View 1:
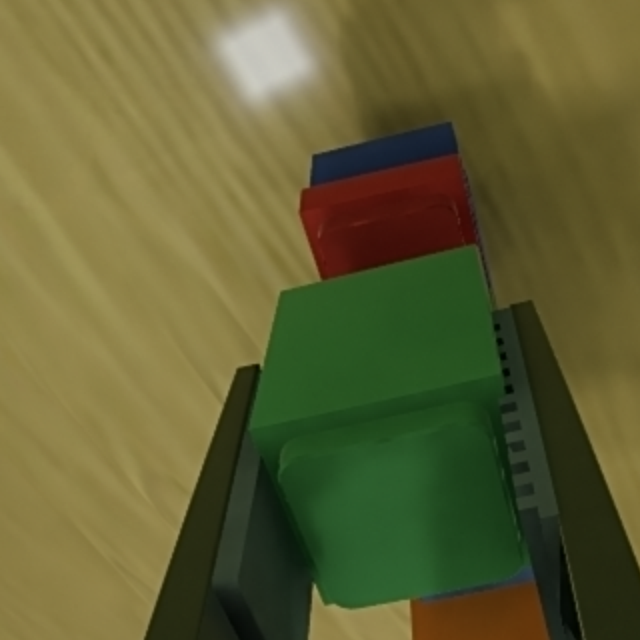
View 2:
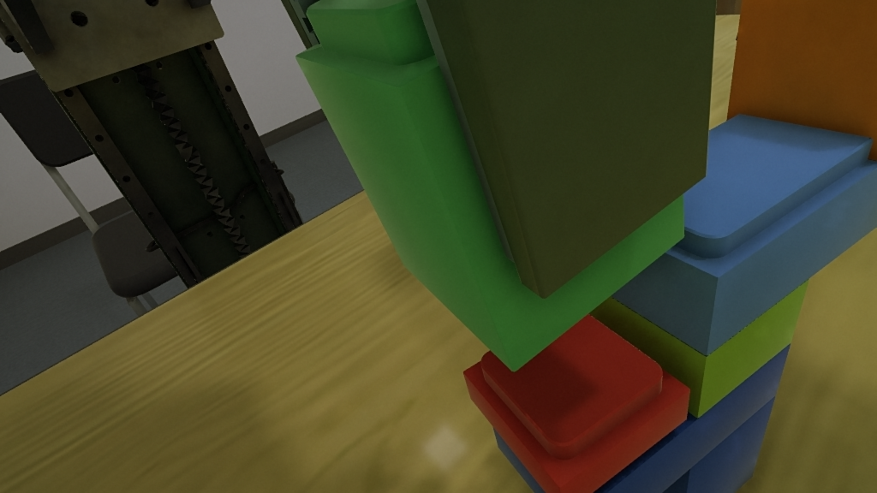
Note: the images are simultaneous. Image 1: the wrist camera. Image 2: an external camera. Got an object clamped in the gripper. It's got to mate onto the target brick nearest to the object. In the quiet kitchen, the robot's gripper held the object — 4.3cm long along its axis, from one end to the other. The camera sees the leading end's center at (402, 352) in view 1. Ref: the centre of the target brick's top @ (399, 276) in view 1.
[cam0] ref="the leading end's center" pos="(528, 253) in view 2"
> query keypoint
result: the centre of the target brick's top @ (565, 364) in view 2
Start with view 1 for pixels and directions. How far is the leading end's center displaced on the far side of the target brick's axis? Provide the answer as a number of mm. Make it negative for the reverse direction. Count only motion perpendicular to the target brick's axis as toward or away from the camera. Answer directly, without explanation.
-5
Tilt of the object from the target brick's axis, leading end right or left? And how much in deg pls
1° right
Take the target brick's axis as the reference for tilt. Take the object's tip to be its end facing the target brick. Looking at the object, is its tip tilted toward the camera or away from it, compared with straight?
away
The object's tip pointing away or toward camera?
away
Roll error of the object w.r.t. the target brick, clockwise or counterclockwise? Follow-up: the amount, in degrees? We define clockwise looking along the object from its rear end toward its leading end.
1° counterclockwise
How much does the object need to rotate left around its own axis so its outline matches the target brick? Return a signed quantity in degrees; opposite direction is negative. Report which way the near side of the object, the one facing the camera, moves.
-1
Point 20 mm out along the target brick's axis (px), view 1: (403, 338)
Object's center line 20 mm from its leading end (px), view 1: (403, 421)
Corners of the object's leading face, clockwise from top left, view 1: (279, 290), (476, 243), (516, 409), (336, 449)
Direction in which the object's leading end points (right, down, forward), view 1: [-0.01, -0.44, 0.90]
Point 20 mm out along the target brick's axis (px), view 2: (558, 289)
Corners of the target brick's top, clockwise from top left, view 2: (473, 358), (570, 298), (672, 371), (559, 453)
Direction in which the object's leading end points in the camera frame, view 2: [0.33, 0.74, 0.59]
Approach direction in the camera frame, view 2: [0.22, 0.80, 0.56]
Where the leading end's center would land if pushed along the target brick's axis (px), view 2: (545, 375)
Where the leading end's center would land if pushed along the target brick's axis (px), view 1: (396, 255)
